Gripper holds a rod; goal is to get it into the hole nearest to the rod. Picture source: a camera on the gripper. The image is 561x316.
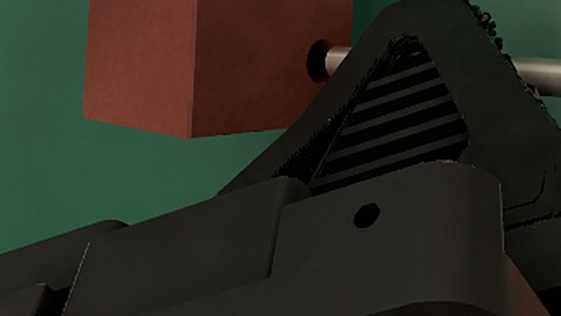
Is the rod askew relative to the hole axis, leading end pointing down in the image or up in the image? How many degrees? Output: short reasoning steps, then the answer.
Leading end at [333, 61]
10 mm back along its center line: [371, 64]
If it were straight, that would be at [371, 65]
The difference has a component of 0.9 px up in the image
At about 5.47 px/mm, that's 0.9 / 5.47 = 0.2 mm
Its rear end leans asin(0.2 / 10) = 1° that way, so its leading end points down in the image
=> 1 degree down

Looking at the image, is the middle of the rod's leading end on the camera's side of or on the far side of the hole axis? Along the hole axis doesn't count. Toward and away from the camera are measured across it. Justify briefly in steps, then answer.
Leading end at [333, 61], hole at [322, 61]
Gap along the axis ≈ 4.8 mm
Pushed straight in, it lands at [316, 60]
Its miss has a component of 6.3 px towards the camera
Scale that way ≈ 3.67 px/mm
Offset = 6.3 / 3.67 = 1.7 mm
=> camera's side
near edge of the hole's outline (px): [306, 60]
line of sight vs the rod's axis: 45 degrees
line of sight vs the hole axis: 44 degrees
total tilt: 1 degree
